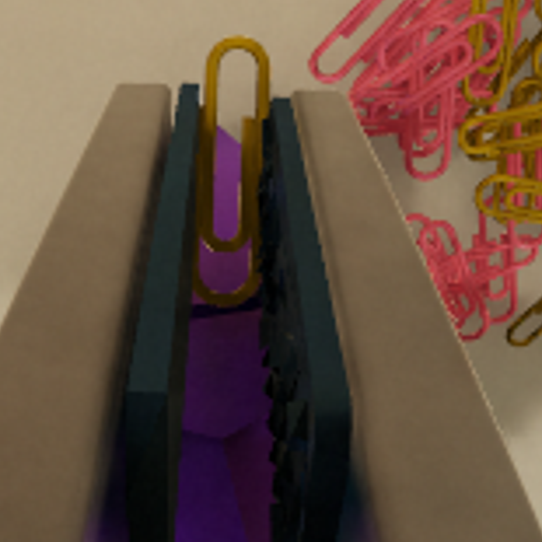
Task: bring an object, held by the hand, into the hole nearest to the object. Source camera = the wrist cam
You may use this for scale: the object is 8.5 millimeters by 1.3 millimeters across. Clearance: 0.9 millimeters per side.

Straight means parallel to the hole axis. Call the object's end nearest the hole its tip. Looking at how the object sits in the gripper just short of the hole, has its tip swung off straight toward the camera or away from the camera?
Its tip has swung 19° toward the camera.
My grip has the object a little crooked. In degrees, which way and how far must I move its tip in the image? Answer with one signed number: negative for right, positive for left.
-14°
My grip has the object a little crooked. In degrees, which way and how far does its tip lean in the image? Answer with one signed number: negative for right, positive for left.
14°
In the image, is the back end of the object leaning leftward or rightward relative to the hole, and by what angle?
Rightward, 14°
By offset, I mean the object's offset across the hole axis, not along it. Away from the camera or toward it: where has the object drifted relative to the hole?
Toward it
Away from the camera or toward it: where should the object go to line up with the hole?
Away from it
